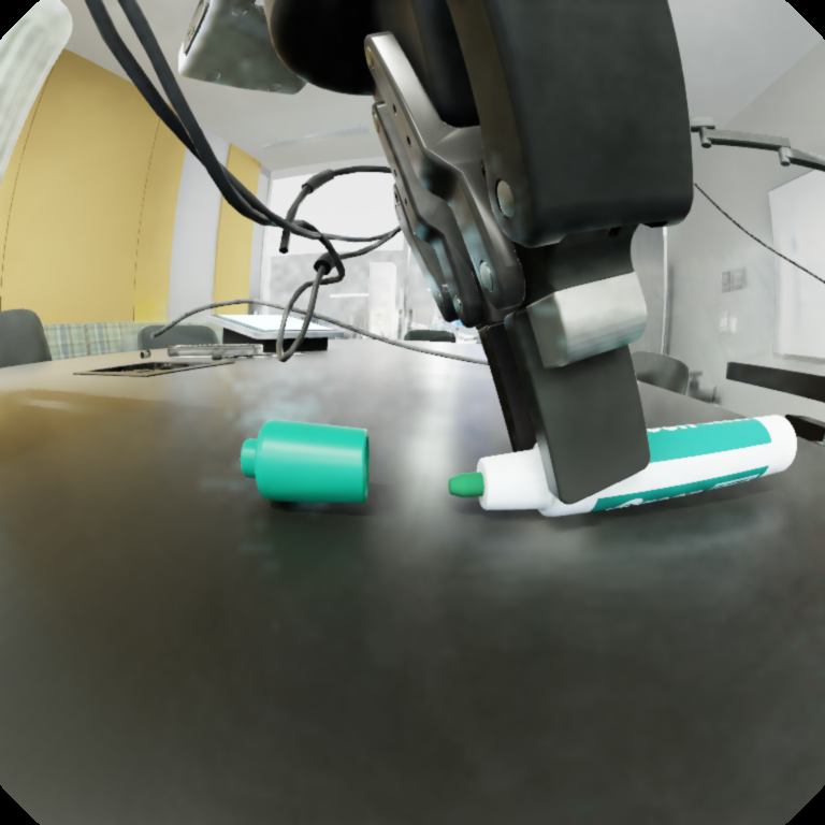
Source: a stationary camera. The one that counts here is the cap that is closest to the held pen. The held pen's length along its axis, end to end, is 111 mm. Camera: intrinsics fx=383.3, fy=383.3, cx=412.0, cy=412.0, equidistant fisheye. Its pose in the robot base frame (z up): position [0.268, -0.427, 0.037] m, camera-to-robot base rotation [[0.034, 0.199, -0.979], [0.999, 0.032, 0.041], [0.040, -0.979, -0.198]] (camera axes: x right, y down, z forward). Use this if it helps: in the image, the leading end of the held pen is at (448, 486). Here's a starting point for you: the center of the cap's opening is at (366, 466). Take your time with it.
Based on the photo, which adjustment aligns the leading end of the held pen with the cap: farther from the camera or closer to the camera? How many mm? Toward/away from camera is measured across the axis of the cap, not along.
Can't tell exactly from this view: probably between 8 mm closer and 5 mm farther. I'd look again from closer, or from another side.

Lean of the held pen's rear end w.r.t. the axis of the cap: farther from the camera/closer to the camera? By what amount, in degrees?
0°

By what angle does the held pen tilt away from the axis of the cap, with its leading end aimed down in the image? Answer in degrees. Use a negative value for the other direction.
5

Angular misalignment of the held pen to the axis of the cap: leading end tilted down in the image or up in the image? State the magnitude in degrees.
Down, 5°

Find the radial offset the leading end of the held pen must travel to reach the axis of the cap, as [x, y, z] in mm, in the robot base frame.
[-3.8, 0.0, 2.7]

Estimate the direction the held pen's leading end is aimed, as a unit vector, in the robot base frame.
[0.03, -1.00, -0.08]

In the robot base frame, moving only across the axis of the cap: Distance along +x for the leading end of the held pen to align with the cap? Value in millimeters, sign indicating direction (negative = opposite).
-4

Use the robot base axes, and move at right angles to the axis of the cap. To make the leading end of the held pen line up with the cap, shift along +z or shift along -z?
+z
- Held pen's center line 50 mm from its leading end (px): (646, 465)
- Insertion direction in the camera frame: [-1.00, -0.03, -0.04]
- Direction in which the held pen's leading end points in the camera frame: [-1.00, 0.05, -0.05]
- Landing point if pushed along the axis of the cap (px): (365, 484)
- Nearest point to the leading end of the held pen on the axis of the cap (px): (447, 468)
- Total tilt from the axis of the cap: 5°
